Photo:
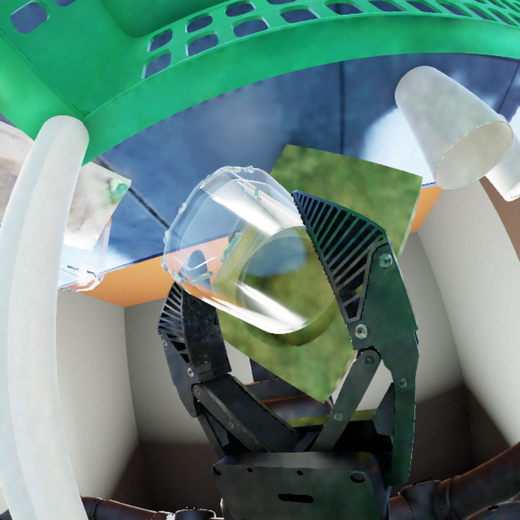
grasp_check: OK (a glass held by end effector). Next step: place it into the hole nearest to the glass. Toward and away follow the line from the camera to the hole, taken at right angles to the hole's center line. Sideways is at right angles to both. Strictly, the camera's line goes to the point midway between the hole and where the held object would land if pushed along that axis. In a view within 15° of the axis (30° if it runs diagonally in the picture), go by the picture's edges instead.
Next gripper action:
Tilt the glass's rear end 15° closer to the camera, pivoting on its leading end. Shift the glass 0.90 cm down in the image. Then slide it straight in.
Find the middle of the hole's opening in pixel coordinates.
(285, 290)
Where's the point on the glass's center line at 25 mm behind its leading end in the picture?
(262, 258)
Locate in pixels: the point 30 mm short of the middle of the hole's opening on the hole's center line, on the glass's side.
(266, 280)
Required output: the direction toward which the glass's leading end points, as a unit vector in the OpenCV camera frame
[0.60, 0.40, 0.69]
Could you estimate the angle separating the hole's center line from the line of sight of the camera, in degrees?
23
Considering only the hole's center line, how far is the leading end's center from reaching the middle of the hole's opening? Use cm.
1.22 cm
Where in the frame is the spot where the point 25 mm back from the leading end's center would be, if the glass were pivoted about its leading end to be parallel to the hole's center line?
(270, 263)
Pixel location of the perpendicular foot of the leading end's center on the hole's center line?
(278, 286)
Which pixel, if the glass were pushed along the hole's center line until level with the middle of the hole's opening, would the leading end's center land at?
(292, 278)
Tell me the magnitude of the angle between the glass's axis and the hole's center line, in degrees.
15
